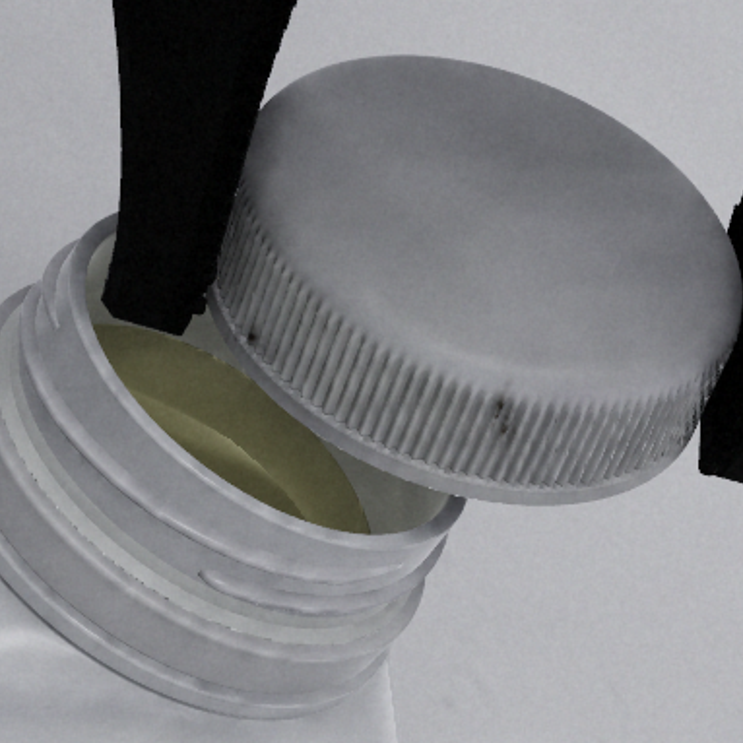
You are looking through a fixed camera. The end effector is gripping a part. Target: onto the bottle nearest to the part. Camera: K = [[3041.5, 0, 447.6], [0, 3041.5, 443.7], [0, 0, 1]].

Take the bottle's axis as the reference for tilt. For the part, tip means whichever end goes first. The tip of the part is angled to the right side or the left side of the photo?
It is angled to the right side.
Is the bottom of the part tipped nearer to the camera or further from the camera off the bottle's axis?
Further
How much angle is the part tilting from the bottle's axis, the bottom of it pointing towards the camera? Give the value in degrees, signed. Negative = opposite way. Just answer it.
-9
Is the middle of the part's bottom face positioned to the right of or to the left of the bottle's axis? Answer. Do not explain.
Right
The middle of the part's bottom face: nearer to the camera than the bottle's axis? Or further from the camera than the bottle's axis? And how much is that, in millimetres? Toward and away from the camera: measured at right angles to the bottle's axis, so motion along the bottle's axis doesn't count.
7.0 mm further
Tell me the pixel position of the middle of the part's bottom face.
(454, 323)
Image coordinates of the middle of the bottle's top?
(277, 369)
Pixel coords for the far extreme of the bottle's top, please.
(350, 281)
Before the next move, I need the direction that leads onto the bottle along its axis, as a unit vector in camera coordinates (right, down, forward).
[-0.55, 0.67, 0.50]
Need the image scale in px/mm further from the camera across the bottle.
6.9
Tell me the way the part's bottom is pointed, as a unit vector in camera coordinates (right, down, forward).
[-0.31, 0.72, 0.62]
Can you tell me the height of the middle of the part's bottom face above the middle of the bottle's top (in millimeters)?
8.6
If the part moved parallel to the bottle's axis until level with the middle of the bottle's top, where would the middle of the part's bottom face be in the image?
(393, 400)
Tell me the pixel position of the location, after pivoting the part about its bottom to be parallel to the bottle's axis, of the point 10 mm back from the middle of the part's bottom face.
(528, 230)
